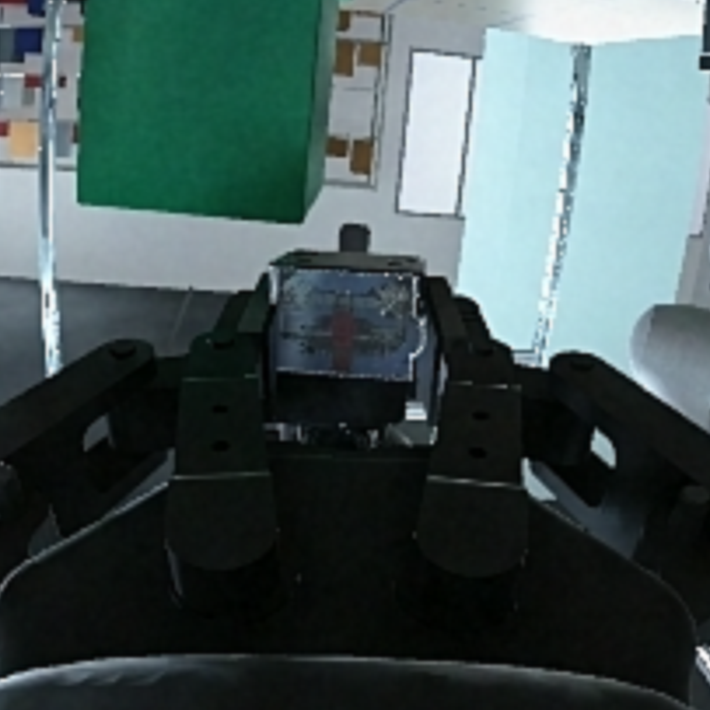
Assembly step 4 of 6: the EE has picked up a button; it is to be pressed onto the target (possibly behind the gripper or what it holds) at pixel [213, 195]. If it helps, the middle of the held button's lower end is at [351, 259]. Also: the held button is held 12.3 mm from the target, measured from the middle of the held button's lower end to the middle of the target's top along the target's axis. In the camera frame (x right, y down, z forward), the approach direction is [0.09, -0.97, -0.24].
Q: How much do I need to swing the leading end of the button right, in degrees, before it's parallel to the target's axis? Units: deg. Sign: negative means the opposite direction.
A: 2
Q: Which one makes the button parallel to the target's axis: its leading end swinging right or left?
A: right
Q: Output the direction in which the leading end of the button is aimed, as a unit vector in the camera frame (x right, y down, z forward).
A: [0.04, -0.99, -0.12]
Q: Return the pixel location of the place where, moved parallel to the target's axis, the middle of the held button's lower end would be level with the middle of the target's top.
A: [356, 207]
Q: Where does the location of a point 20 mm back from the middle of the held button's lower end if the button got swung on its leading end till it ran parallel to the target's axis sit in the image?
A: [343, 338]
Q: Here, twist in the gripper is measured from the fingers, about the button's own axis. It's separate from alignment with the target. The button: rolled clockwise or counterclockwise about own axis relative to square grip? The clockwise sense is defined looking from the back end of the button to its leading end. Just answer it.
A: counterclockwise
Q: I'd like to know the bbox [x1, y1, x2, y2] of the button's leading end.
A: [264, 248, 426, 272]
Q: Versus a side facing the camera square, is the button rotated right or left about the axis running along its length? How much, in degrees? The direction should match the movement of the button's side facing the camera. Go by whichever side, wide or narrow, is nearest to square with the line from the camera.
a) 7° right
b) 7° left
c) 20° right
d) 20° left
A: b
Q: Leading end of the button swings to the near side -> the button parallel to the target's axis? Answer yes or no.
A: yes
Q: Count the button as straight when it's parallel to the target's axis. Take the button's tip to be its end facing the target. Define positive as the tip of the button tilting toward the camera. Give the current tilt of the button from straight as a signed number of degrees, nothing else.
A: -7
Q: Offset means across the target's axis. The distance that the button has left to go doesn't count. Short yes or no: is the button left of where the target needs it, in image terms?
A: No
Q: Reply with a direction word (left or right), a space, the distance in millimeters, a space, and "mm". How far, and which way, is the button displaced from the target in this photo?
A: right 33.0 mm
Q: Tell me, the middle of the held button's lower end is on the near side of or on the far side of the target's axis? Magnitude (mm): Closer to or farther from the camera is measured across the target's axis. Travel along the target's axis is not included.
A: Hard to tell from this view: somewhere between 17.0 mm to the near side and 0.0 mm. I'd look again from closer, or from another side.
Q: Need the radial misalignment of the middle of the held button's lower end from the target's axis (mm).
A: 33.1
